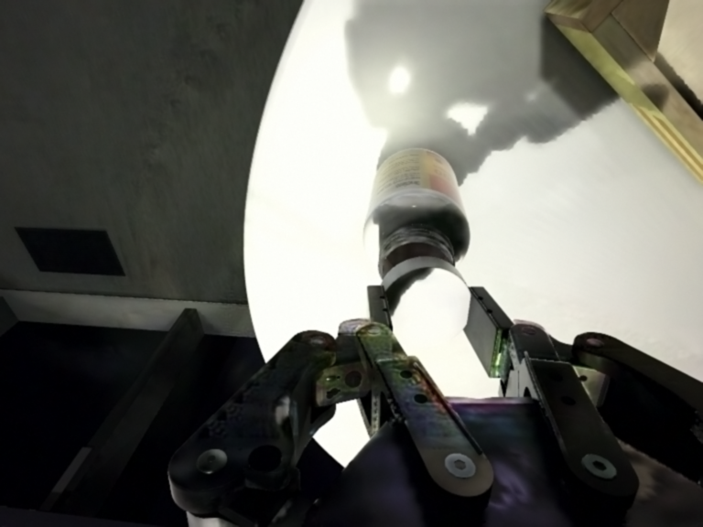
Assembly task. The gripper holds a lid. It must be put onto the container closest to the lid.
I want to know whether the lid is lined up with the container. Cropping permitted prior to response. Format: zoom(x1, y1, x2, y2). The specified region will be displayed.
zoom(340, 230, 520, 410)
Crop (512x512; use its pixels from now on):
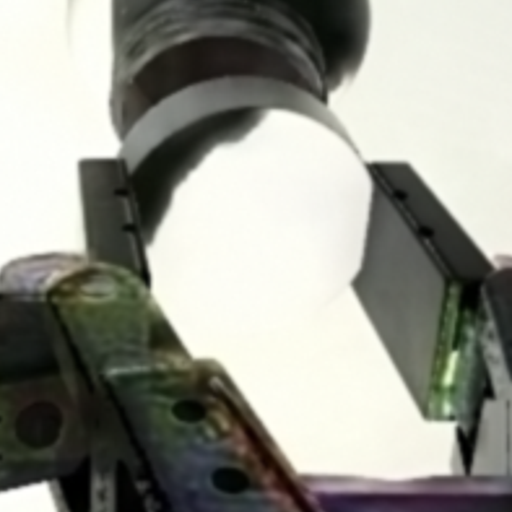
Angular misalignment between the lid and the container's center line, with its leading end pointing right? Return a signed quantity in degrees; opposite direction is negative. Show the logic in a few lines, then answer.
Leading end at (233, 191)
10 mm back along its center line: (244, 222)
If it were straight, that would be at (235, 234)
The difference has a component of 10.1 px right
At about 6.72 px/mm, that's 10.1 / 6.72 = 1.5 mm
Its back end leans asin(1.5 / 10) = 9° that way, so its leading end points left
=> -9
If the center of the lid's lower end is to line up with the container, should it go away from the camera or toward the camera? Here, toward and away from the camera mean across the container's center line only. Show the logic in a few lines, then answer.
Leading end at (233, 191), container at (217, 117)
Gap along the axis ≈ 14.2 mm
Pushed straight on, it lands at (231, 137)
Its miss has a component of 20.2 px away from the camera
Scale that way ≈ 4.71 px/mm
Offset = 20.2 / 4.71 = 4.3 mm
=> toward
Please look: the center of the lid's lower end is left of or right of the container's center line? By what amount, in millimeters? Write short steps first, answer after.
Leading end at (233, 191), container at (217, 117)
Gap along the axis ≈ 14.2 mm
Pushed straight on, it lands at (231, 137)
Its miss has a component of 13.1 px right
Scale that way ≈ 6.01 px/mm
Offset = 13.1 / 6.01 = 2.2 mm
=> 2.2 mm right
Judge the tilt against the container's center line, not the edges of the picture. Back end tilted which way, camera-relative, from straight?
Toward the camera.
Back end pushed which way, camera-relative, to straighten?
Away from the camera.
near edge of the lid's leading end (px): (225, 76)
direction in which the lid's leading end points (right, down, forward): [-0.01, -0.39, 0.92]
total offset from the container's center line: 4.8 mm
